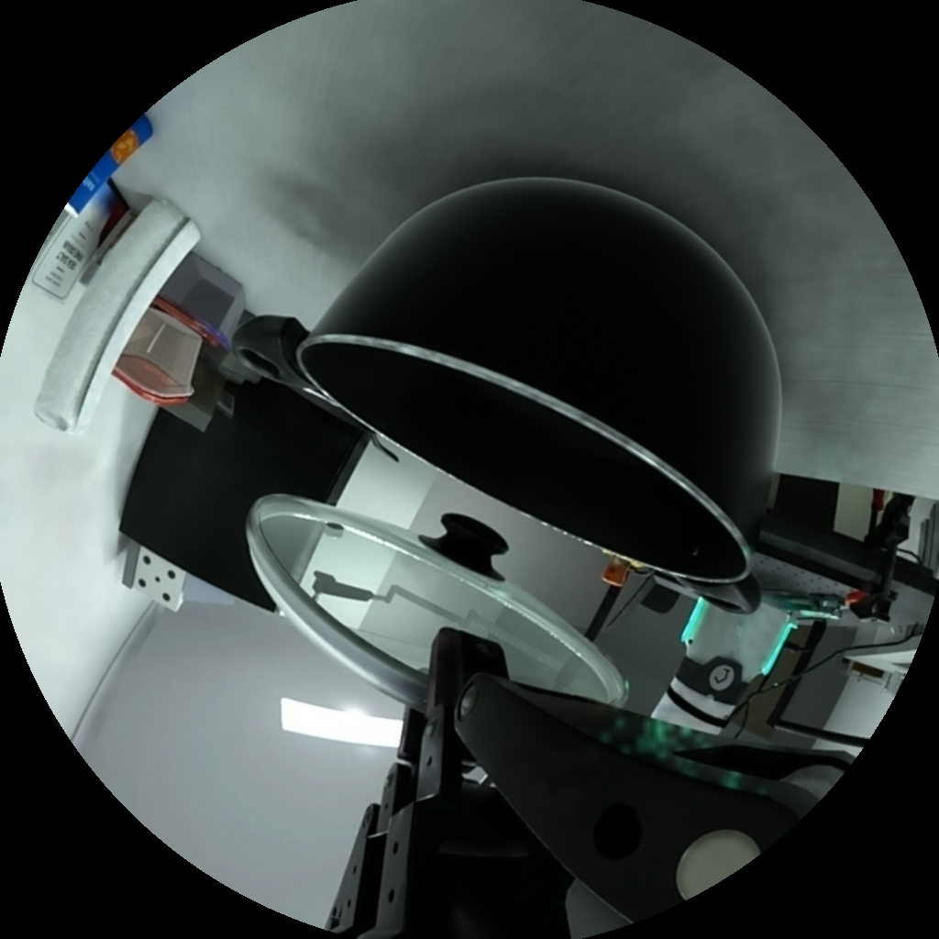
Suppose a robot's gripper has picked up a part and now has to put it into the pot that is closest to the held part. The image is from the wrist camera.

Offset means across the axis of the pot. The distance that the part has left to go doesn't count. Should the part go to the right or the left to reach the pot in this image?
The right
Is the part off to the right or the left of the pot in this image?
The left
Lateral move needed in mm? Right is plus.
6.1 mm
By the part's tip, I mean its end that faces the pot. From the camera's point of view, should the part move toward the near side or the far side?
Toward the near side.
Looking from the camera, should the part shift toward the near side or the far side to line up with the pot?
Near side
